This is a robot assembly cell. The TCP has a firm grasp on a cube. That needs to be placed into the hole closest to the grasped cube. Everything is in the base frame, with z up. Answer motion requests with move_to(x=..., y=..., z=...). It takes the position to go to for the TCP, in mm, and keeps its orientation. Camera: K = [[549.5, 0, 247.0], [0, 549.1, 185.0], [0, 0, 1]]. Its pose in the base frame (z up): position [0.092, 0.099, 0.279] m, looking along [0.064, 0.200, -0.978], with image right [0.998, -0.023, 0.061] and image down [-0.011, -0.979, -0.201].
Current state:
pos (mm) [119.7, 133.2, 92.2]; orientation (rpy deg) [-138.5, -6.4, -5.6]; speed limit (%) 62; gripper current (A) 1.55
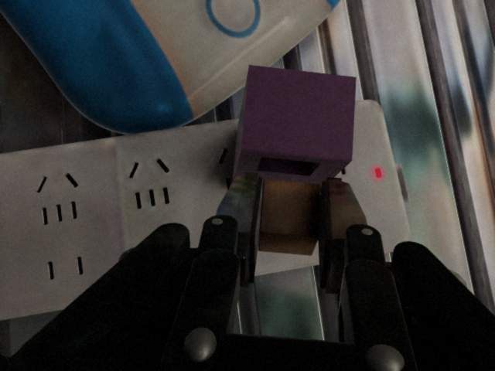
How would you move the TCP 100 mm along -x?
move_to(x=19.7, y=133.2, z=92.2)
